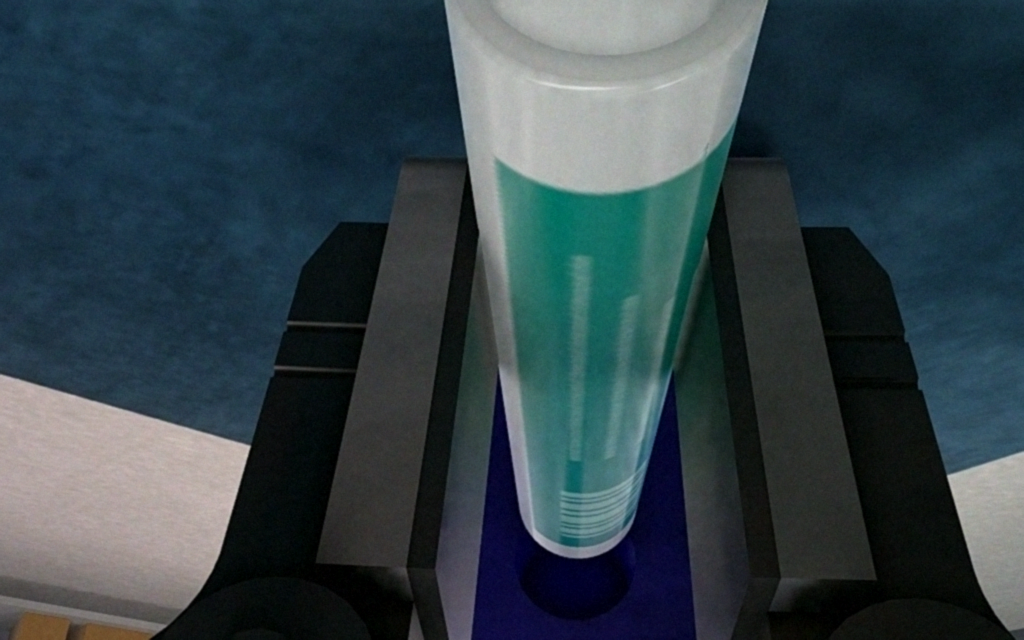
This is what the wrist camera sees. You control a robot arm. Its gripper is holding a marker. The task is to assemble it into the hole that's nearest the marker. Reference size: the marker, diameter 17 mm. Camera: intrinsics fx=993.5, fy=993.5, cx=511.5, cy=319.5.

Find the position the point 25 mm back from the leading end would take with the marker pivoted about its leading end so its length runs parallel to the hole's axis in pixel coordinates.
(578, 429)
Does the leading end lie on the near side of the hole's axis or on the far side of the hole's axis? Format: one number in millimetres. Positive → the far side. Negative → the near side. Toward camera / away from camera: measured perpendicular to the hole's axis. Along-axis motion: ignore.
5
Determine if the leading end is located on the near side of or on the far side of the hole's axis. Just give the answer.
far side
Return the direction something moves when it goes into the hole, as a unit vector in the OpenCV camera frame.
[0.05, 0.50, 0.86]
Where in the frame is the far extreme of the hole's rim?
(575, 500)
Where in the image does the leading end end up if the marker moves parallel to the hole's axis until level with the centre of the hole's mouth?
(576, 527)
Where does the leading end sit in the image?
(577, 500)
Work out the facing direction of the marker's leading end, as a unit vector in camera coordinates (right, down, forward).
[0.05, 0.43, 0.90]
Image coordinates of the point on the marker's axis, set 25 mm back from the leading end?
(580, 446)
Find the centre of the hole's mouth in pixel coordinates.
(574, 558)
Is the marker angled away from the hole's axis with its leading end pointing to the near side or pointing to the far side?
far side
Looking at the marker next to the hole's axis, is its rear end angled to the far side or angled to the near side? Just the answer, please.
near side
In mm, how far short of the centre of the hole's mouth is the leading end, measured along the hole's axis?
12 mm
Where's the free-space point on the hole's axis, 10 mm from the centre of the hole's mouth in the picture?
(575, 537)
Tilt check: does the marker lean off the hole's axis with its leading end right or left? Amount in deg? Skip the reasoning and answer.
0.5° left
